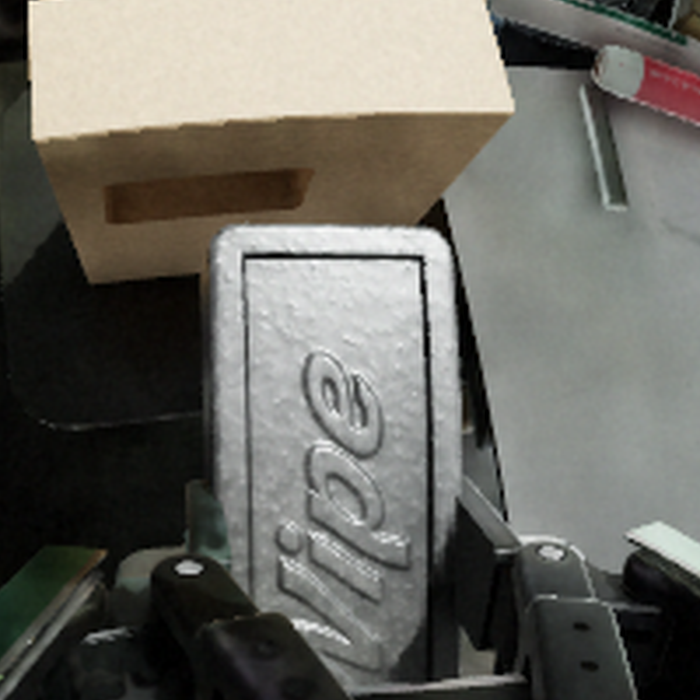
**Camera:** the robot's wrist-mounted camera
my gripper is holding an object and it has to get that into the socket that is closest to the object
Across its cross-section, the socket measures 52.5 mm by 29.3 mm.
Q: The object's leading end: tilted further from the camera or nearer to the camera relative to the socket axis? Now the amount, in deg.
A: nearer, 1°
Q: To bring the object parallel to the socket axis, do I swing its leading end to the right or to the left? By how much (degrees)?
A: left, 5°
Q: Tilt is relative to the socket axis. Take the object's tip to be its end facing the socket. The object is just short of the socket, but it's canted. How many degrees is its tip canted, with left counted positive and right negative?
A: -5°
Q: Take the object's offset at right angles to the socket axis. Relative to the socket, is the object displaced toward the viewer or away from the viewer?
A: Toward the viewer
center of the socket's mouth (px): (206, 197)
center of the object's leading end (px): (319, 236)
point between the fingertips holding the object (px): (326, 512)
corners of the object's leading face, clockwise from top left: (217, 217), (439, 220), (404, 254), (212, 253)
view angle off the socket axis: 69°
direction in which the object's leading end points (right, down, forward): [-0.02, -1.00, 0.04]
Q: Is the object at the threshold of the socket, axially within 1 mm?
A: no
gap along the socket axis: 21 mm
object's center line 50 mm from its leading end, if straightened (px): (350, 467)
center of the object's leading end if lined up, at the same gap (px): (215, 277)
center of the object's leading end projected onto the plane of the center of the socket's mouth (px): (305, 147)
